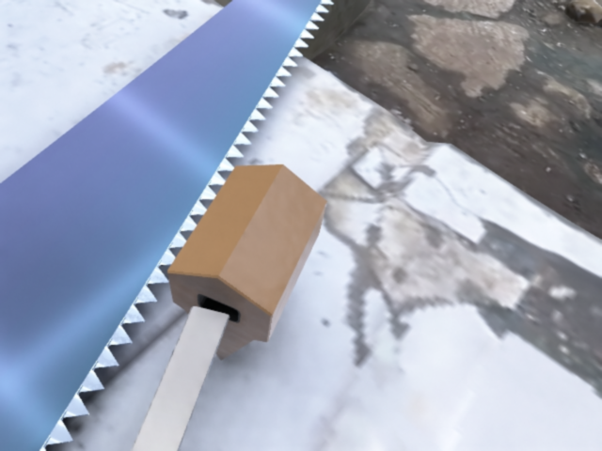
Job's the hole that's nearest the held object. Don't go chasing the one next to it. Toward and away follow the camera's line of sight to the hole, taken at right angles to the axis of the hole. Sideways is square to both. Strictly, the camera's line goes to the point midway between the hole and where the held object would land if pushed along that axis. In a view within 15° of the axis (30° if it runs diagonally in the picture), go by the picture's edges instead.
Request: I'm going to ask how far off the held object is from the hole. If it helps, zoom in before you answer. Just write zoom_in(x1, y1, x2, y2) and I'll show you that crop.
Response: zoom_in(130, 240, 340, 450)
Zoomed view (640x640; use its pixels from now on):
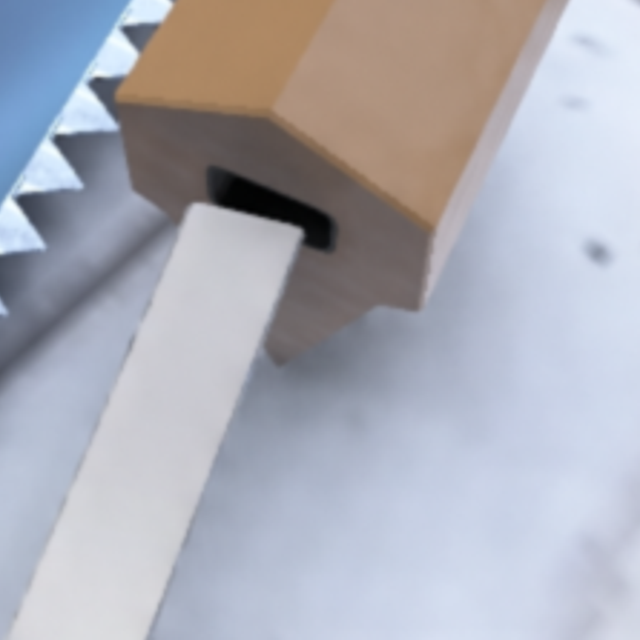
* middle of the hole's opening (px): [271, 210]
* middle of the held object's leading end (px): [247, 222]
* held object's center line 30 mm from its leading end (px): [101, 585]
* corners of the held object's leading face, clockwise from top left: [193, 188], [306, 228], [298, 254], [189, 215]
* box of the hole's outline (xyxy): [210, 164, 331, 254]
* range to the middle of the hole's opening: 14.6 cm
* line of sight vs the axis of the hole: 67.7 degrees
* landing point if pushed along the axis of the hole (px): [271, 178]
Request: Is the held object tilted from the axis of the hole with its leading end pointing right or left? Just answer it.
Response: left
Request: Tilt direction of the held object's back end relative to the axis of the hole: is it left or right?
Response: right
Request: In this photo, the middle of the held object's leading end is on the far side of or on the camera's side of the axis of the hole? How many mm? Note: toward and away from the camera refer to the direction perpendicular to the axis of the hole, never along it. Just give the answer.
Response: camera's side, 6.2 mm
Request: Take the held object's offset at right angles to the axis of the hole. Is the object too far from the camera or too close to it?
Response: Too close to the camera, by 6.2 mm.
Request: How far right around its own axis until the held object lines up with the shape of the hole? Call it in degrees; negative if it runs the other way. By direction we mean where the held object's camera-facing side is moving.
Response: -8.1
